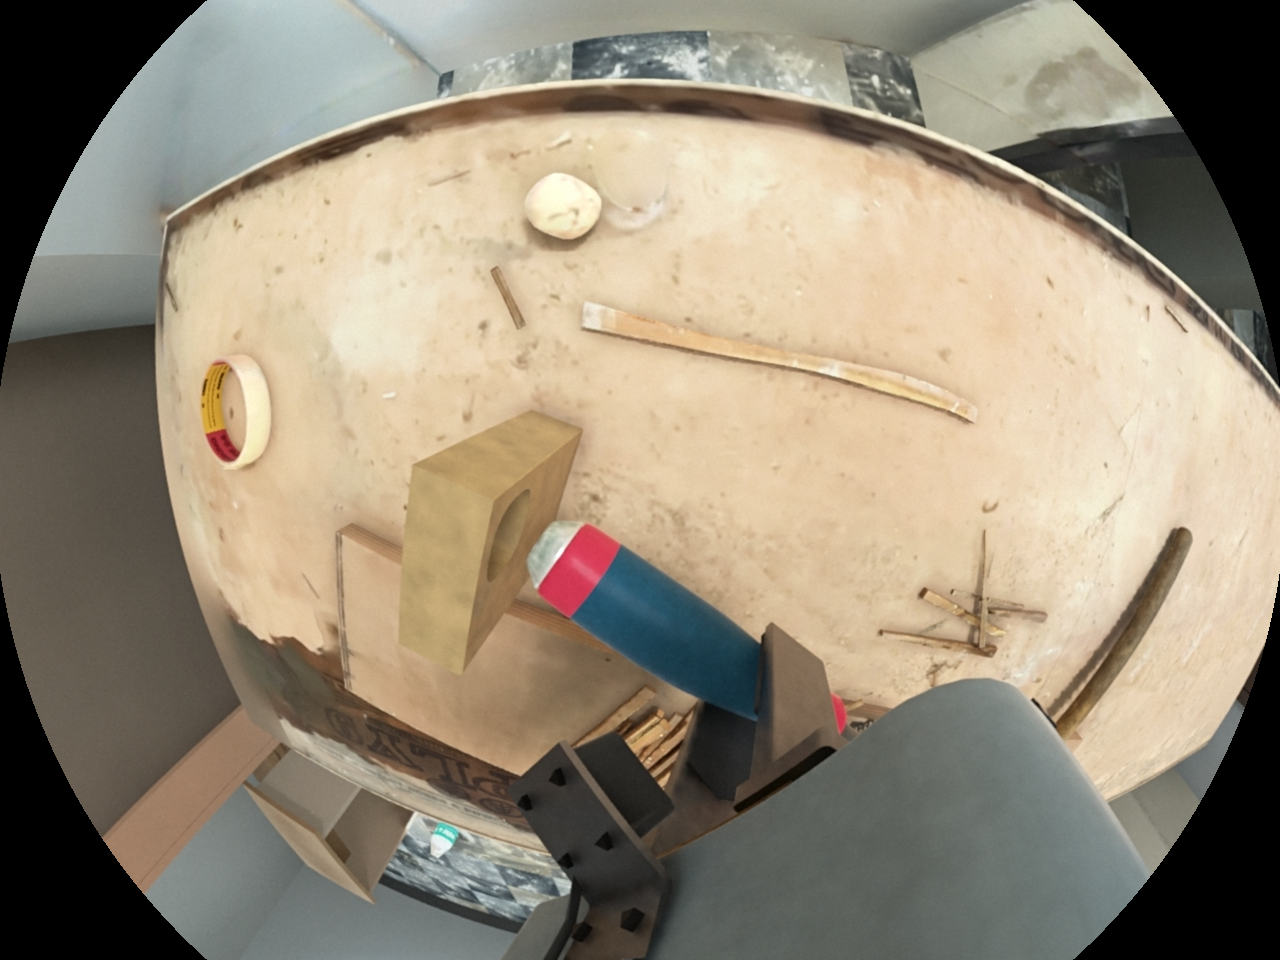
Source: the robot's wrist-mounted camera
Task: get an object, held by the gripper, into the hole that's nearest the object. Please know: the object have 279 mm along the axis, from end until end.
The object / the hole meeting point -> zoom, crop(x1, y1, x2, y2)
crop(430, 310, 850, 730)
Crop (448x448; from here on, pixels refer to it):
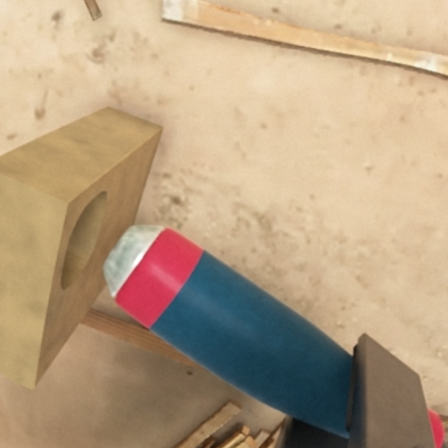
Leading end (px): (115, 245)
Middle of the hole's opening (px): (84, 240)
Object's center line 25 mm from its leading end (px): (175, 288)
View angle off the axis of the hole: 75.8 deg
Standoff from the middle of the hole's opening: 10.7 mm
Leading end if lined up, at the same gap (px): (112, 252)
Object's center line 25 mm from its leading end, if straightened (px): (184, 272)
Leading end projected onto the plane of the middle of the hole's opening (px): (87, 233)
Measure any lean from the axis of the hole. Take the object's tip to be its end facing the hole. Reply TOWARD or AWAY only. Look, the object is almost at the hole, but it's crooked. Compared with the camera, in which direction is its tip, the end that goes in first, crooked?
TOWARD
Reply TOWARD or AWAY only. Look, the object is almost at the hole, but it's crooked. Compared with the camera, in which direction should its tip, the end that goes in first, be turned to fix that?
AWAY
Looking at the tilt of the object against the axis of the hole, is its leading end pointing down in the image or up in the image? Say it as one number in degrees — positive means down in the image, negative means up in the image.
-13.9
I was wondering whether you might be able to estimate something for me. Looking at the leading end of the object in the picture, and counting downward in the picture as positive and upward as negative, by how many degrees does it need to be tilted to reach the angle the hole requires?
+13.9°
